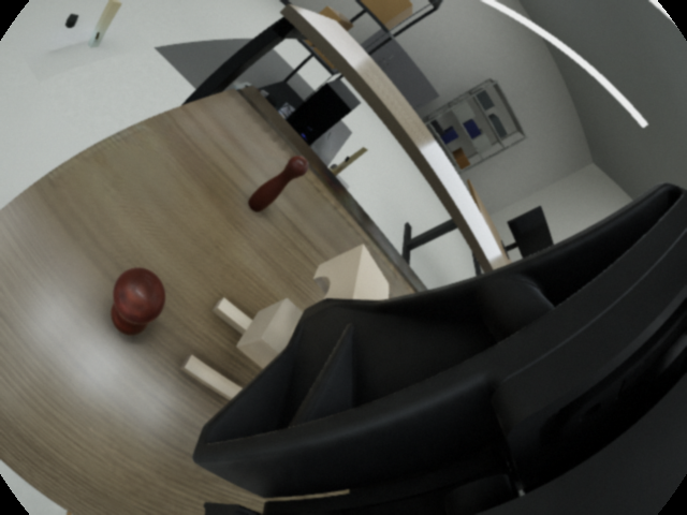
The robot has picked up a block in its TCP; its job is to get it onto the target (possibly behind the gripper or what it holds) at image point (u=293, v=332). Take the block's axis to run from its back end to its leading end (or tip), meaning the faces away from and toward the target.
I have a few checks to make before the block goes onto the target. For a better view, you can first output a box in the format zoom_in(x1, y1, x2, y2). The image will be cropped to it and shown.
zoom_in(240, 230, 420, 410)
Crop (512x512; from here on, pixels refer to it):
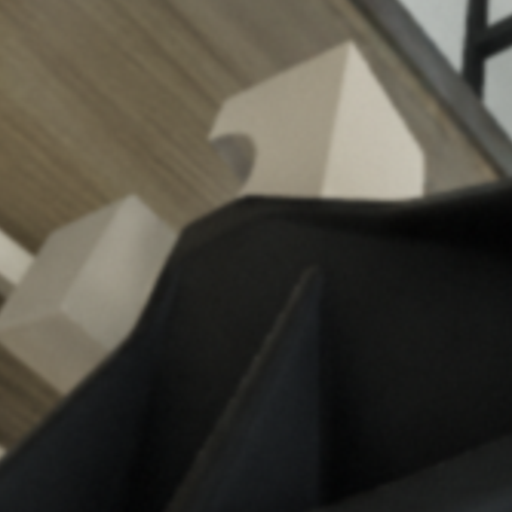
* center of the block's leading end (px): x=232, y=256
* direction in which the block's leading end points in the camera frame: [-0.84, 0.40, 0.37]

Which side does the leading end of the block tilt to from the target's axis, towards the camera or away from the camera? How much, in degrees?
12° towards

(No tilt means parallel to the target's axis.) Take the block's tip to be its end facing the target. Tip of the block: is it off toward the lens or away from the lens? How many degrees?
Toward the lens, 12°

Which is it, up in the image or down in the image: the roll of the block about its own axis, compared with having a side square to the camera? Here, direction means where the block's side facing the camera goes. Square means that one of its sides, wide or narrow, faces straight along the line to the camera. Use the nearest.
down

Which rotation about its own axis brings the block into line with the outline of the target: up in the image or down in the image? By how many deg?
1° down

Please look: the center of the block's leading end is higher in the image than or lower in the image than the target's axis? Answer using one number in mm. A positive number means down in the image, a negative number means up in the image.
-1.6

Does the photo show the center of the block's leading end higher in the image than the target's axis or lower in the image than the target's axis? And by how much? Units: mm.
1.6 mm higher
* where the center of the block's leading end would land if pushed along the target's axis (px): x=156, y=282
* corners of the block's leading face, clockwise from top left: x=223, y=100, x=301, y=204, x=245, y=449, x=126, y=334
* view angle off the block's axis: 59°
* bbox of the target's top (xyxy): [59, 188, 227, 400]
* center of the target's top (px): x=151, y=293

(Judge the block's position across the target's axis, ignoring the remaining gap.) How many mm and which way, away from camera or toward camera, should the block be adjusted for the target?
2.2 mm toward the camera.

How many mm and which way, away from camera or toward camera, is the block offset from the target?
2.2 mm away from the camera.
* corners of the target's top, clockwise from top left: x=132, y=188, x=227, y=280, x=172, y=400, x=59, y=306
